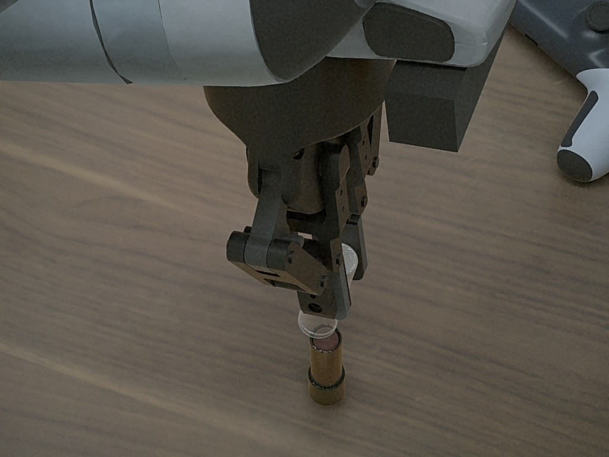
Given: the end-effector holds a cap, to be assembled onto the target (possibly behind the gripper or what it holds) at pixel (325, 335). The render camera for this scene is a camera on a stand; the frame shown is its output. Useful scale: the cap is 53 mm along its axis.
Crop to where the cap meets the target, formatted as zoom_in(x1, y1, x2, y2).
zoom_in(250, 260, 350, 360)
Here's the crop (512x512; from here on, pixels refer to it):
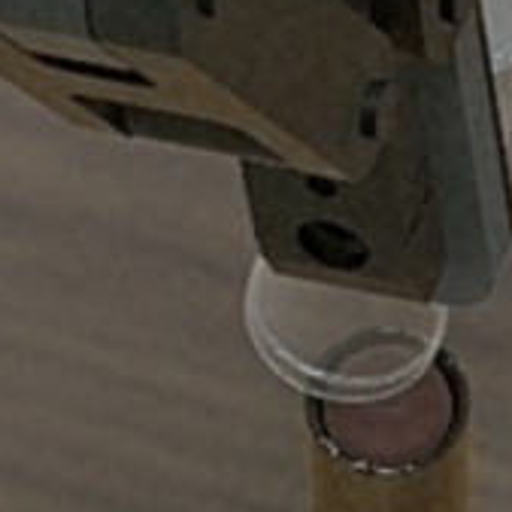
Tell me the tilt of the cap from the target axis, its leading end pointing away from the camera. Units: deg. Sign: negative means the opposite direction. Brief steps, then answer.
Leading end at (342,316)
10 mm back along its center line: (362,257)
If it were straight, that would be at (341,267)
The difference has a component of 10.6 px further from the camera
At about 10.07 px/mm, that's 10.6 / 10.07 = 1.1 mm
Its top leans asin(1.1 / 10) = 6° that way, so its leading end points nearer to the camera
=> -6
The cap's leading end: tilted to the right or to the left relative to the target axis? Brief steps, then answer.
Leading end at (342,316)
10 mm back along its center line: (362,257)
If it were straight, that would be at (341,267)
The difference has a component of 22.1 px to the right
At about 11.17 px/mm, that's 22.1 / 11.17 = 2.0 mm
Its top leans asin(2.0 / 10) = 12° that way, so its leading end points to the left
=> Left
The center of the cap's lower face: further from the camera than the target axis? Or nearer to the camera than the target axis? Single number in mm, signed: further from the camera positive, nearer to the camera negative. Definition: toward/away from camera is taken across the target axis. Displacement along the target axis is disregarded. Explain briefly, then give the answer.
Leading end at (342,316), target at (387,384)
Gap along the axis ≈ 2.4 mm
Pushed straight on, it lands at (342,328)
Its miss has a component of 57.1 px further from the camera
Scale that way ≈ 10.01 px/mm
Offset = 57.1 / 10.01 = 5.7 mm
=> 5.7
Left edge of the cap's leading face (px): (244,308)
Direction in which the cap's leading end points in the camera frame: [-0.18, 0.58, 0.80]
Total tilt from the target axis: 13°
